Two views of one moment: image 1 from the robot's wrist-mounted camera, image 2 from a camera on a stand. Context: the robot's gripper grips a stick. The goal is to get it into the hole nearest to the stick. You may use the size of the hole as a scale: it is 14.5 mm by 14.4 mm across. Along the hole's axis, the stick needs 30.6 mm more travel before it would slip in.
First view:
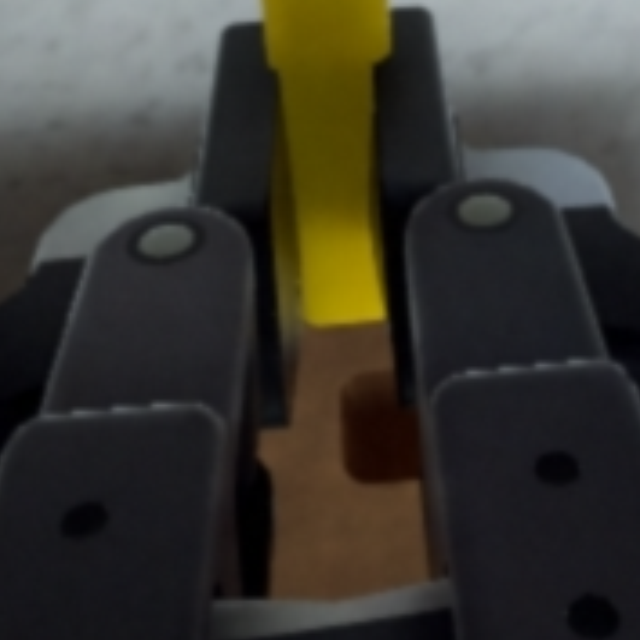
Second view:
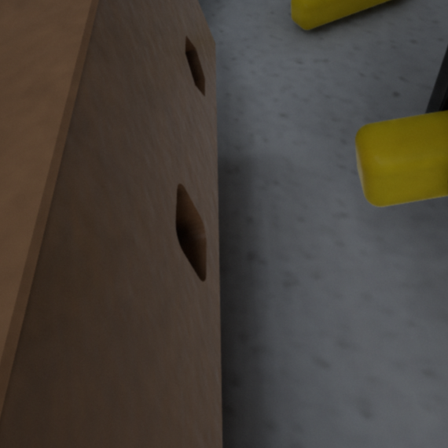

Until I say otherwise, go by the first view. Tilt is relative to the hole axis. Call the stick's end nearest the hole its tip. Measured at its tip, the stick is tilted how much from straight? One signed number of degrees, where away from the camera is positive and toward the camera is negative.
-7°

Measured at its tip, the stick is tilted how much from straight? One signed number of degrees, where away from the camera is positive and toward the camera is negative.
-7°

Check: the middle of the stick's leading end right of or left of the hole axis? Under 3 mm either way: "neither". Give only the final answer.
Left

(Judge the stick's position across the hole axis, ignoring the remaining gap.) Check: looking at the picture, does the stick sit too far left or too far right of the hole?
Too far left

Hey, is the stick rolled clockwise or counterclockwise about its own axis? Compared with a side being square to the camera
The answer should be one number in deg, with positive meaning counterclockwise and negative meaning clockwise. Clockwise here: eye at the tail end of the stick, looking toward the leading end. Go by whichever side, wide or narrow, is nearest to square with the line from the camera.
-2
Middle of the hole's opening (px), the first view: (397, 423)
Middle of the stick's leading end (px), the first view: (348, 289)
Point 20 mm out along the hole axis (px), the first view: (394, 335)
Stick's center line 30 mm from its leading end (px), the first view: (332, 89)
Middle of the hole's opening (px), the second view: (192, 232)
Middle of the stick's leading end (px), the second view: (359, 168)
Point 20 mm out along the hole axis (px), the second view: (303, 204)
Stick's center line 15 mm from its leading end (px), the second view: (445, 153)
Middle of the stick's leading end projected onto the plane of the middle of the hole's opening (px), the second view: (192, 210)
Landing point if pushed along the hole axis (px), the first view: (357, 428)

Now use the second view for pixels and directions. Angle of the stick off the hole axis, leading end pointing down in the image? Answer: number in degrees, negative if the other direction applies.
-4

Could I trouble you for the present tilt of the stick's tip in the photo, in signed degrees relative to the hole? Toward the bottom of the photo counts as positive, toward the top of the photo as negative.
-4°

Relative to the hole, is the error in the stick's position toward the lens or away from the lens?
Away from the lens

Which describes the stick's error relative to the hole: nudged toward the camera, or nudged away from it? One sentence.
It's nudged away from the camera.
